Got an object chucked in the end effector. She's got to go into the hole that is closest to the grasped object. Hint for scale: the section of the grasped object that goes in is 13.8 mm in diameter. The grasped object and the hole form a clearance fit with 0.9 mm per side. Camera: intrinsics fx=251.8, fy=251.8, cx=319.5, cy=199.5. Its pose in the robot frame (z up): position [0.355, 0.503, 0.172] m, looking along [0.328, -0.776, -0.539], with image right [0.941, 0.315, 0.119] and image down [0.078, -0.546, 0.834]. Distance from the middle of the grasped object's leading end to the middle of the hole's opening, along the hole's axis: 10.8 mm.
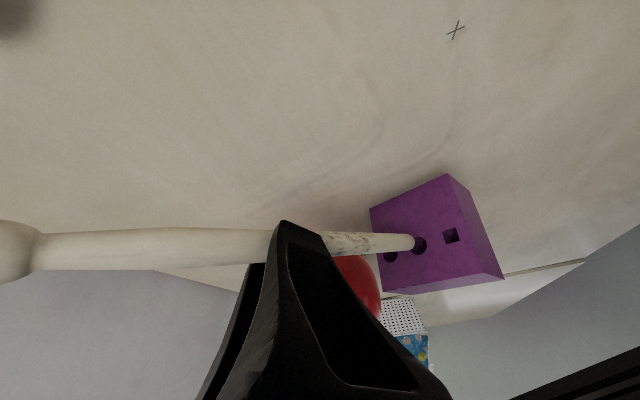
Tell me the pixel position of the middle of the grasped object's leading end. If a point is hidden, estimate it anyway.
[407, 242]
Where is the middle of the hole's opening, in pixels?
[417, 245]
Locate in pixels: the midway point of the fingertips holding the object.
[284, 248]
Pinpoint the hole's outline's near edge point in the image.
[426, 248]
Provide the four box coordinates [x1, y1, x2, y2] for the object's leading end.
[400, 234, 415, 249]
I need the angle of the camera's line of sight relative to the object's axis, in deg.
23
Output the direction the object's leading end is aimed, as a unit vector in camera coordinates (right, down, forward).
[0.67, 0.11, 0.73]
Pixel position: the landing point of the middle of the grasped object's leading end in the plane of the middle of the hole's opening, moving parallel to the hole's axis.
[414, 244]
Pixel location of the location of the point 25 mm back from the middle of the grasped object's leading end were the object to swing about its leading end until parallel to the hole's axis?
[391, 236]
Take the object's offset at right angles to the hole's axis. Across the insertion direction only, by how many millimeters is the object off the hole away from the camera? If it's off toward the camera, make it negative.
+4 mm
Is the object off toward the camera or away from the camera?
away from the camera
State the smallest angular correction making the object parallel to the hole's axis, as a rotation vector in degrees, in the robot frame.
[-5, -12, 2]
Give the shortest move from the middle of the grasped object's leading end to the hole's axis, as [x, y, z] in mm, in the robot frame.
[1.1, 2.5, 2.3]
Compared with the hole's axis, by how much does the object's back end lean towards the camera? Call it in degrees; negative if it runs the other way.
9
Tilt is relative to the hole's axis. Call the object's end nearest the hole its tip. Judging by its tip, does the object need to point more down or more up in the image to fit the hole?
down
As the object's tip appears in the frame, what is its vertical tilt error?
Tip tilted up
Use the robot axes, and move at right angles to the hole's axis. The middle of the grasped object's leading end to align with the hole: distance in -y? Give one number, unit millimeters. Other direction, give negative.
-2
